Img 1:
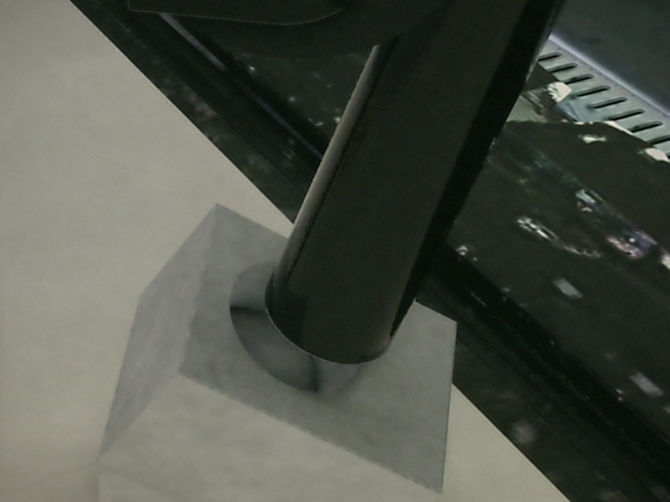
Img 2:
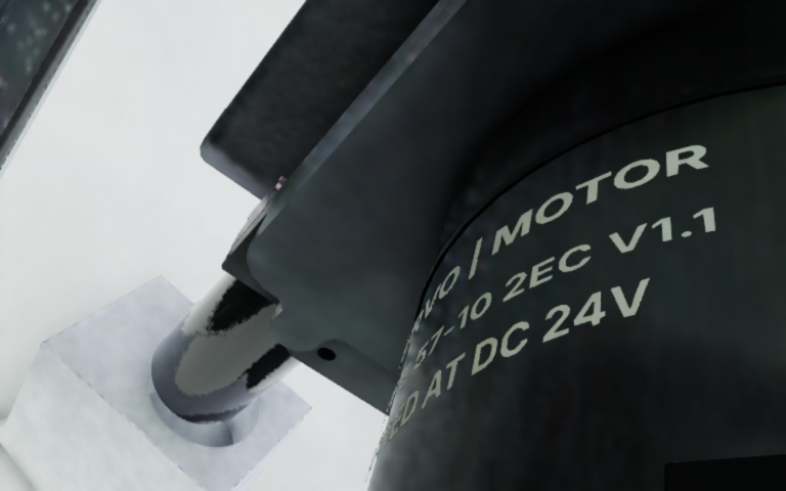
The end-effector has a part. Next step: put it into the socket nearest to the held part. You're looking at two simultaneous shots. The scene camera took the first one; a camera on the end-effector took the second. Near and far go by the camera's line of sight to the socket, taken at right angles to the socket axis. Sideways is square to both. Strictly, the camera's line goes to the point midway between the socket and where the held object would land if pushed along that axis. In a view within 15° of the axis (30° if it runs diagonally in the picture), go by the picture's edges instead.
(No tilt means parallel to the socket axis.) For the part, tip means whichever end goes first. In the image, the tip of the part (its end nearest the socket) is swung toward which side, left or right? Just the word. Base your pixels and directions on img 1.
right
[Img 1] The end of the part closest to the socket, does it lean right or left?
It leans right.
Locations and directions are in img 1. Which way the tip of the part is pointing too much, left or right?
It points too much to the right.
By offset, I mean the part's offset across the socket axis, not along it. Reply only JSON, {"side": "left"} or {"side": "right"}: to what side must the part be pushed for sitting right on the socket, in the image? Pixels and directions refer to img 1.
{"side": "left"}
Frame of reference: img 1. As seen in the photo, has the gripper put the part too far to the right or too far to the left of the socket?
It has put it too far to the right.
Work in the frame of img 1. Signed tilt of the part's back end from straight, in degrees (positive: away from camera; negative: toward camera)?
+4°
